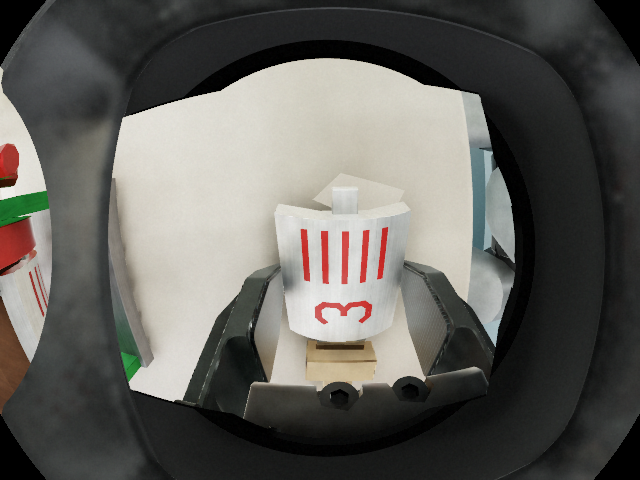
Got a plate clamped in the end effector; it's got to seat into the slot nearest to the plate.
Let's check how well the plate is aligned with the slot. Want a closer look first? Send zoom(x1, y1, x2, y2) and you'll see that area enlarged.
zoom(220, 160, 450, 390)
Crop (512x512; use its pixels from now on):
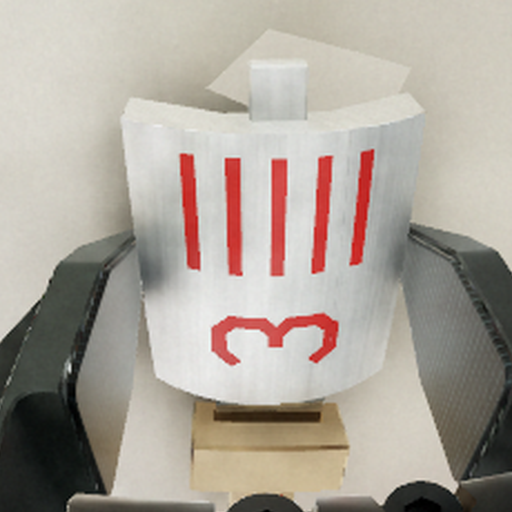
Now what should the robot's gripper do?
Tilt the plate's back end 2° to the right and 13° away from the viewer, pivoting on its leading end. Move the plate 2.1 mm toward the viewer. Then guide it straight in.
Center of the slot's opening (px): (268, 416)
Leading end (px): (269, 405)
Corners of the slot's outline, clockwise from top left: (214, 410), (320, 411), (322, 421), (214, 421)
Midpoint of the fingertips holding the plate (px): (270, 237)
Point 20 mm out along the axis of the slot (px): (276, 342)
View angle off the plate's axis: 39°
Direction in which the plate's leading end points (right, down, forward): [0.03, 0.89, 0.46]
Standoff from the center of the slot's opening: 1.6 mm
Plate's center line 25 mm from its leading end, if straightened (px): (279, 309)
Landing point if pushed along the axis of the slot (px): (269, 411)
